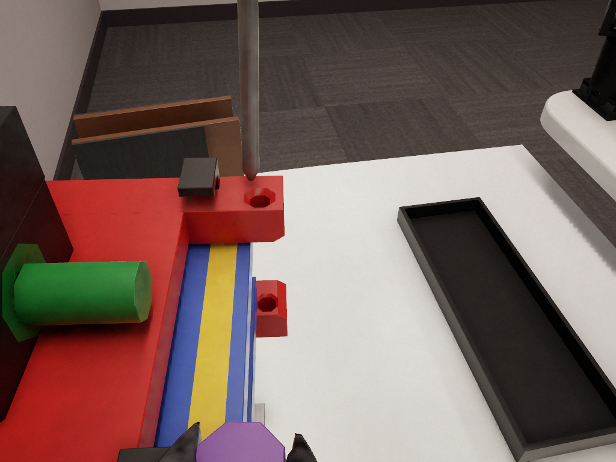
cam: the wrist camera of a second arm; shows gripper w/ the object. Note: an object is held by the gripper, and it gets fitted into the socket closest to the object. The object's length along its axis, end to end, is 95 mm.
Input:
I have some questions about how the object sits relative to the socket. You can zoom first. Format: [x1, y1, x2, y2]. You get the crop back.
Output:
[170, 130, 300, 260]
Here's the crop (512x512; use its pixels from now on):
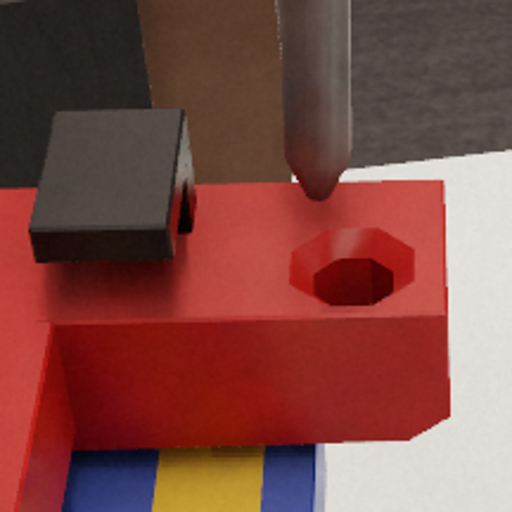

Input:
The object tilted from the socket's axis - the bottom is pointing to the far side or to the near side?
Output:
near side

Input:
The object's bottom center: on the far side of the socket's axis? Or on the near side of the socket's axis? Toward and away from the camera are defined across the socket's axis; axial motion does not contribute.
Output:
far side

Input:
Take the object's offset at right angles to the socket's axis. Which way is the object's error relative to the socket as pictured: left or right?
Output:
Left

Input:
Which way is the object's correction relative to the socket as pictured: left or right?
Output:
Right

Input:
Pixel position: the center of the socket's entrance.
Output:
[352, 266]

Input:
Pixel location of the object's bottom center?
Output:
[318, 197]

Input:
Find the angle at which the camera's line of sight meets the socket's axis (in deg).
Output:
52

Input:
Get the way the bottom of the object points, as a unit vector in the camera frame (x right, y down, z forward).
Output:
[-0.05, 0.77, 0.63]

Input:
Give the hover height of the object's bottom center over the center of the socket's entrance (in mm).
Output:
1.4

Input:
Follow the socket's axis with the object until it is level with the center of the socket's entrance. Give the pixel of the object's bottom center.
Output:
[319, 208]
